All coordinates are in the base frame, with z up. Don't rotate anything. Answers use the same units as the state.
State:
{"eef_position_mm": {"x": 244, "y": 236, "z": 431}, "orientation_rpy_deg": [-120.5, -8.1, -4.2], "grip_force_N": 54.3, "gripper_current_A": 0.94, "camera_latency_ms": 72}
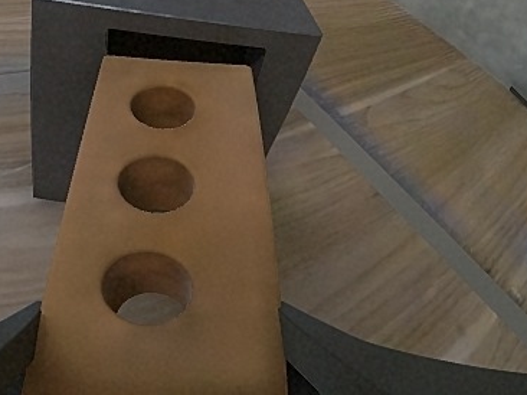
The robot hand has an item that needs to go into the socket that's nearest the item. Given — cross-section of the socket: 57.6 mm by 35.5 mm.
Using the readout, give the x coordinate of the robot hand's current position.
244
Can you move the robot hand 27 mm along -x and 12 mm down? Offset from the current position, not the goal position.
{"x": -27, "y": 0, "z": -12}
